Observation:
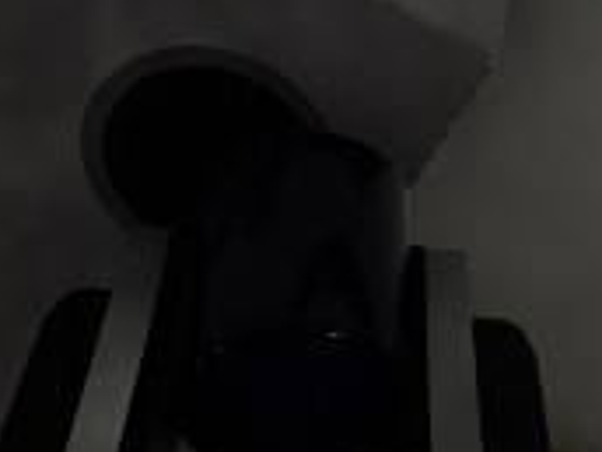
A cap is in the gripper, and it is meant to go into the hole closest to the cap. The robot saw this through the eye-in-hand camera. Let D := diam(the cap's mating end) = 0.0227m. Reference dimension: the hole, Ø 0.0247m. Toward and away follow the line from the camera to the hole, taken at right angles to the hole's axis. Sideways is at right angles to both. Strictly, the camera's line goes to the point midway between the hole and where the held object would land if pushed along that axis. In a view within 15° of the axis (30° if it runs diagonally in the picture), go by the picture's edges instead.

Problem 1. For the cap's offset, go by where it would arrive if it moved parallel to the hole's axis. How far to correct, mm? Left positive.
12 mm
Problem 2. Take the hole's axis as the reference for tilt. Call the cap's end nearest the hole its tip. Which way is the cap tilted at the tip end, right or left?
Left
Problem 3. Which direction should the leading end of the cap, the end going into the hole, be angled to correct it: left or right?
right
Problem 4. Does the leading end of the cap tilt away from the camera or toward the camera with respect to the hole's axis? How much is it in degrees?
6 deg toward
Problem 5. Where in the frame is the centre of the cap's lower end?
[305, 205]
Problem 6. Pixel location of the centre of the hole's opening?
[208, 160]
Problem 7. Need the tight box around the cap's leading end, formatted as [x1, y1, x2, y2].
[201, 128, 408, 276]
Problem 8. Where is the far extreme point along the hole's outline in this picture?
[178, 241]
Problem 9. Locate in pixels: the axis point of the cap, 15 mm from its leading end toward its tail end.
[298, 314]
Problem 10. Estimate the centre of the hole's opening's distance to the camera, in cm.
16.9 cm
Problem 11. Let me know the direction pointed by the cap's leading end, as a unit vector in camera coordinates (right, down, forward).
[-0.05, -0.56, 0.83]
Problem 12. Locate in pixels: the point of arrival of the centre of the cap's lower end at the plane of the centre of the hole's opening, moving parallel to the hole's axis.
[317, 170]
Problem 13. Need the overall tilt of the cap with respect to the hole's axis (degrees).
13
